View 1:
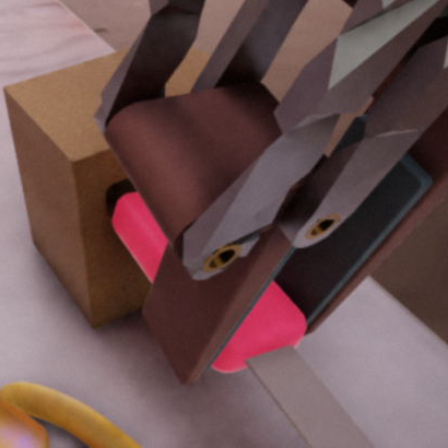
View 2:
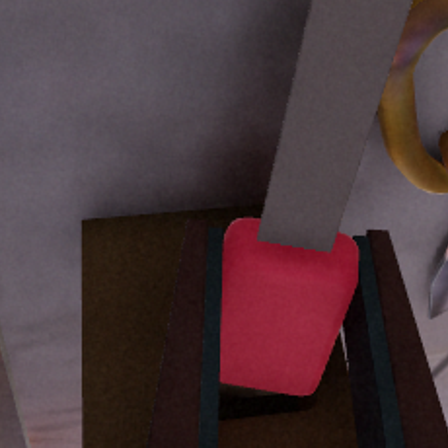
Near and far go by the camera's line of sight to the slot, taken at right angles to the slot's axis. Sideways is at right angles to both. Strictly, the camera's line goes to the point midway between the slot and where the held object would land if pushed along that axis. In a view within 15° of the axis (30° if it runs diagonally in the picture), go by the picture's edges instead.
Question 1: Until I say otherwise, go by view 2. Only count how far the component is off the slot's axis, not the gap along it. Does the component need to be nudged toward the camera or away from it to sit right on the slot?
Toward it
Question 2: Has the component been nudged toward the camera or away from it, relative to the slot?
Away from it
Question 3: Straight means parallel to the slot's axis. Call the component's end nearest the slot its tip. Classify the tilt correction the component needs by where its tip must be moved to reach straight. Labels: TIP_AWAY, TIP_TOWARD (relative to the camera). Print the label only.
TIP_AWAY
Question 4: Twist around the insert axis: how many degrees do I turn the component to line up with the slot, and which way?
15°, counterclockwise
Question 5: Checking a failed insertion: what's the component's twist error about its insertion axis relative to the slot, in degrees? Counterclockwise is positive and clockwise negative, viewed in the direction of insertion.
-15°
